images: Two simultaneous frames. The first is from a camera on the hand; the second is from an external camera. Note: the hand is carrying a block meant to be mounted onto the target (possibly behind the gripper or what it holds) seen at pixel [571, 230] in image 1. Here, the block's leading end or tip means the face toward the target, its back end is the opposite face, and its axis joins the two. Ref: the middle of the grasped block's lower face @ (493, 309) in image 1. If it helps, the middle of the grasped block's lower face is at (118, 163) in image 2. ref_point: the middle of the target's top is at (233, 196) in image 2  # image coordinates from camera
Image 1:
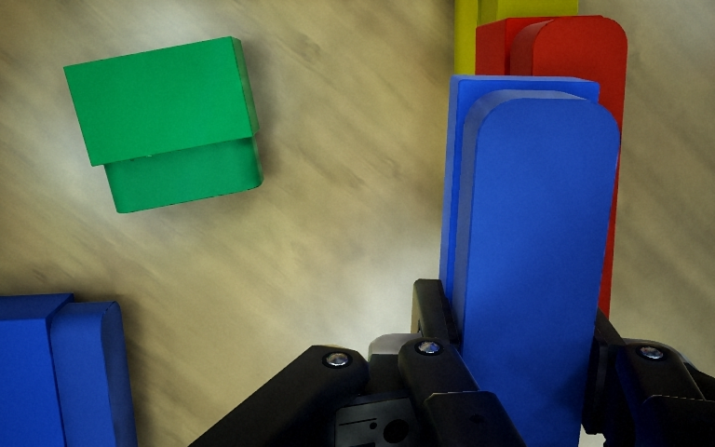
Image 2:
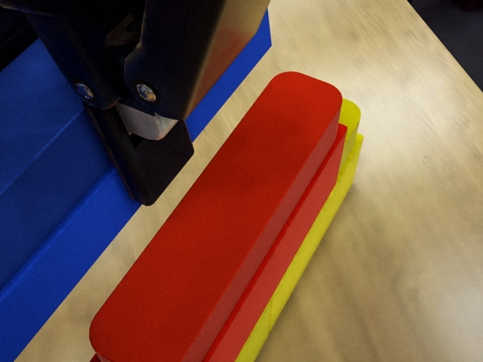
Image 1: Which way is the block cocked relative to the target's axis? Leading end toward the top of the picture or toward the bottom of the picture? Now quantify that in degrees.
3 degrees up
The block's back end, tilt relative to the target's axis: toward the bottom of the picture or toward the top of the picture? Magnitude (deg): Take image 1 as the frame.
3 degrees down
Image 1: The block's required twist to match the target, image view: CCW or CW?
CCW
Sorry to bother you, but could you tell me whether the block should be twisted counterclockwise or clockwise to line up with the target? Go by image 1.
Counterclockwise
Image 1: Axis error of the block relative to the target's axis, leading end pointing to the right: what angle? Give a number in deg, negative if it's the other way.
6
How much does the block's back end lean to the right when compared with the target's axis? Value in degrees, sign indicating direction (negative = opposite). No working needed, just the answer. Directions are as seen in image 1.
-6
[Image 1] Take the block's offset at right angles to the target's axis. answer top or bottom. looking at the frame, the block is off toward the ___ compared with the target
bottom
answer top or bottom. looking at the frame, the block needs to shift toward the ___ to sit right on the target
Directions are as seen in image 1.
top
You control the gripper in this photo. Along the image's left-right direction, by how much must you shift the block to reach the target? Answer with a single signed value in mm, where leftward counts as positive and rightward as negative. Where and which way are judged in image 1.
-28.2 mm
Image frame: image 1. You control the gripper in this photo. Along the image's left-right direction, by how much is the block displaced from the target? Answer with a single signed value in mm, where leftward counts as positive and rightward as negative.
+28.2 mm
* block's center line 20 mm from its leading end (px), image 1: (506, 342)
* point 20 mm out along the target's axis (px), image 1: (600, 248)
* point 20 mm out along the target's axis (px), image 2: (231, 157)
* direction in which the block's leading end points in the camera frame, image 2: [0.13, 0.60, 0.79]
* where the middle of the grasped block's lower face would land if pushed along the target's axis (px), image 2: (128, 198)
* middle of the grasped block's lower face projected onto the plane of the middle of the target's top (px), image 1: (476, 287)
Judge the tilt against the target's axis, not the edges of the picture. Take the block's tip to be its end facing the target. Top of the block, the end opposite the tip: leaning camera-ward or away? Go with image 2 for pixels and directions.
Away
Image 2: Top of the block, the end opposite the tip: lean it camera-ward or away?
Camera-ward
